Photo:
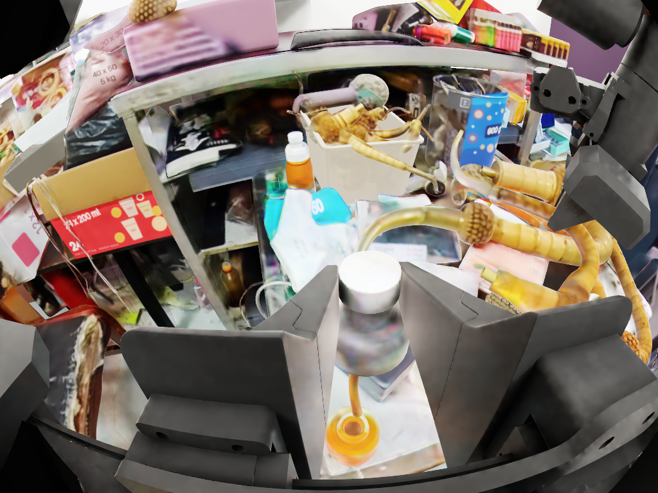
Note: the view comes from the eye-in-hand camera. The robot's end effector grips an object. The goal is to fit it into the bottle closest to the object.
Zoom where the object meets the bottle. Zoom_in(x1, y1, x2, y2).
zoom_in(330, 360, 430, 460)
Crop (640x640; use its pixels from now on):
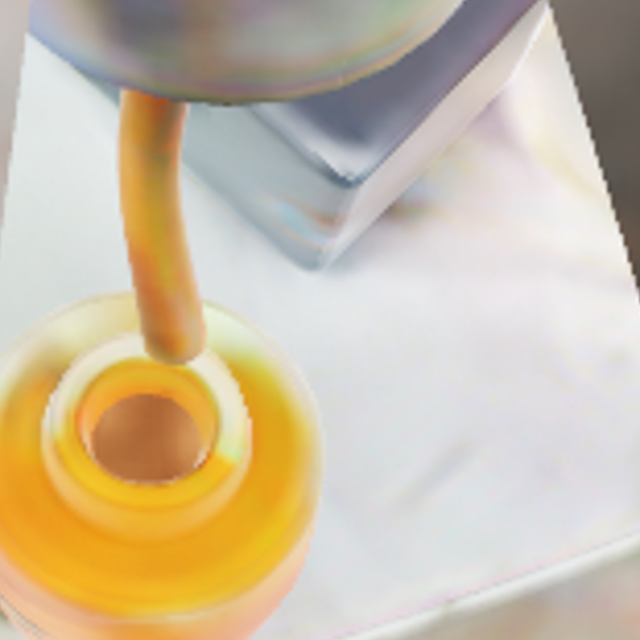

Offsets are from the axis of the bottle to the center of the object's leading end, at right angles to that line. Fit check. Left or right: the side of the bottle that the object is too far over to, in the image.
Right

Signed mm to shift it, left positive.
2.8 mm

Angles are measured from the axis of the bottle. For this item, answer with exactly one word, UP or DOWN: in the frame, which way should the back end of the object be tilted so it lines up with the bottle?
DOWN

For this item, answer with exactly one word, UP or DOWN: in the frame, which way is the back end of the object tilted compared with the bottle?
UP

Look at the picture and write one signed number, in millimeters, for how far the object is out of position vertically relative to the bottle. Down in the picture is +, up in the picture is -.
-7.4 mm

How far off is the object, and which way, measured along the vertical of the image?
7.4 mm toward the top

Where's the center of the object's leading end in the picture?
(174, 340)

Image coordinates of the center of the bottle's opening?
(148, 418)

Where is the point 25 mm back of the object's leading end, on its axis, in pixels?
(181, 244)

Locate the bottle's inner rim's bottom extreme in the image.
(150, 484)

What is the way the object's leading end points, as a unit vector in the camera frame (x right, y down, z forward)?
[0.05, 0.80, 0.60]

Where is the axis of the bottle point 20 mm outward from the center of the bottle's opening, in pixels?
(152, 379)

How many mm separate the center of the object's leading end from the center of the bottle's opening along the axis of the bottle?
Can't tell exactly when looking along the axis: about 0 to 12 mm. A look from the side would settle it.

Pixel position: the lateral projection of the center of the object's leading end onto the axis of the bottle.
(149, 407)

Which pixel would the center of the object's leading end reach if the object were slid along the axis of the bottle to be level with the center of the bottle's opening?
(172, 353)

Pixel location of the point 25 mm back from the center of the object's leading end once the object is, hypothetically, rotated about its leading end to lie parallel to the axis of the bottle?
(181, 278)
